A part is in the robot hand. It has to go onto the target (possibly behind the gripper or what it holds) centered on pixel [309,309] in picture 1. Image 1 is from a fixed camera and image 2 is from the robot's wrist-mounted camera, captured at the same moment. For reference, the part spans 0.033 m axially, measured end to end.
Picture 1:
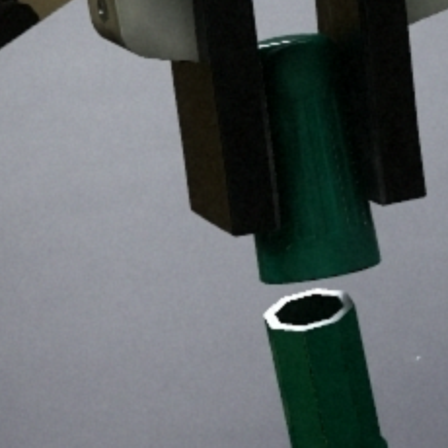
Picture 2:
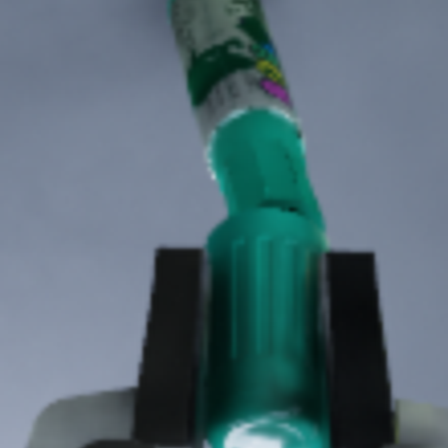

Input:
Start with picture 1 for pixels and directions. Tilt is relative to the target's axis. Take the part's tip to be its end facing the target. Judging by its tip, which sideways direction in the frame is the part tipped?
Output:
Left
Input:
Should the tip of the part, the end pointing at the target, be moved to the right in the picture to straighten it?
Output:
Yes
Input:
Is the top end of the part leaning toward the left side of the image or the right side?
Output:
Right side
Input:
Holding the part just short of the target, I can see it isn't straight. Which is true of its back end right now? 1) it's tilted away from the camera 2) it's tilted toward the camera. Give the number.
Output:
1
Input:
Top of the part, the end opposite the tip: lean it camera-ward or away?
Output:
Camera-ward
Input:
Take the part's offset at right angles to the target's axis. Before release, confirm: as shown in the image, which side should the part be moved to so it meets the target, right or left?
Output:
Left
